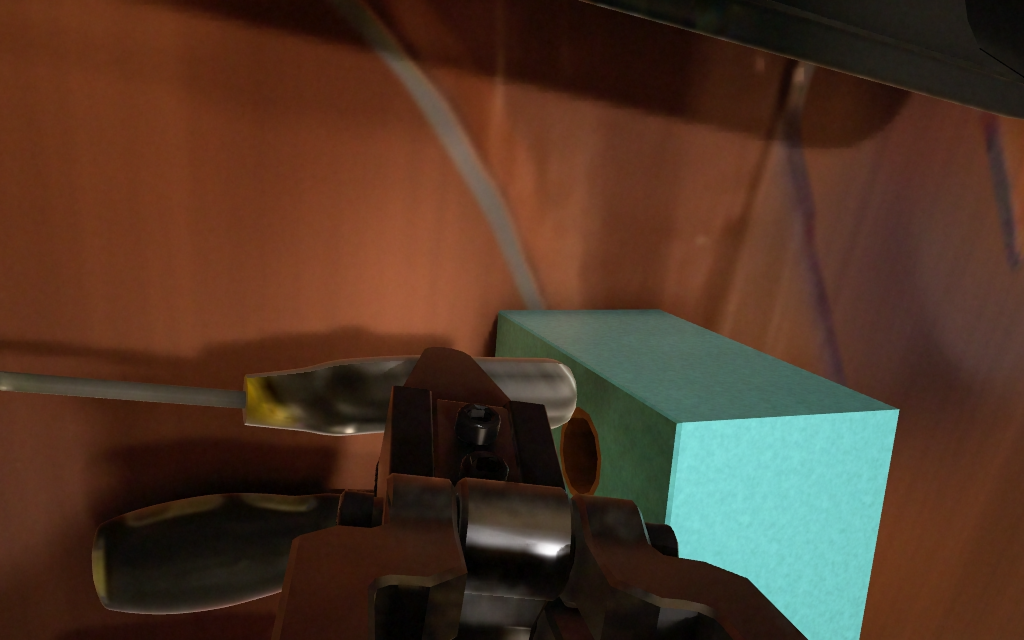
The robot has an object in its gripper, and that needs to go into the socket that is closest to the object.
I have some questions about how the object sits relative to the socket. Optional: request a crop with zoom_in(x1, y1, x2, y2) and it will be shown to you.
zoom_in(330, 230, 740, 640)
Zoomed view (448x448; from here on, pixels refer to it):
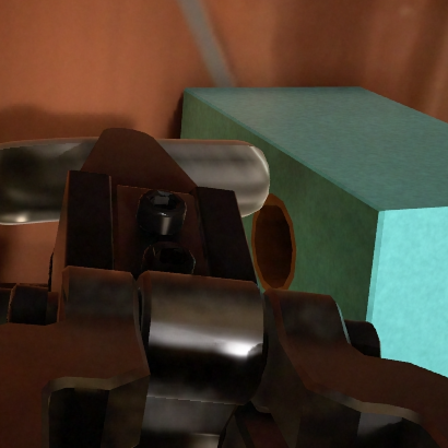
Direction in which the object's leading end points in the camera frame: [0.92, 0.04, 0.39]
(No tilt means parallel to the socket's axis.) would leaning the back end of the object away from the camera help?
yes
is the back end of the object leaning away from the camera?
no
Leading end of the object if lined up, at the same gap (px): [235, 248]
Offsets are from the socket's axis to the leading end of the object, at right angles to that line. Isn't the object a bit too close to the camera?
Yes
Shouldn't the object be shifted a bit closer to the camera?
No
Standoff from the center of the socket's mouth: 7.1 mm
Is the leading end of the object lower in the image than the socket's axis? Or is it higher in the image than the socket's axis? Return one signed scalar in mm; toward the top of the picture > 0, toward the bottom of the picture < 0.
11.2
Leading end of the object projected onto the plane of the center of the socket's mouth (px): [297, 177]
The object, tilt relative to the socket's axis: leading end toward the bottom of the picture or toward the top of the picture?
Down
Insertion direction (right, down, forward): [0.93, -0.01, 0.37]
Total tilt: 3°
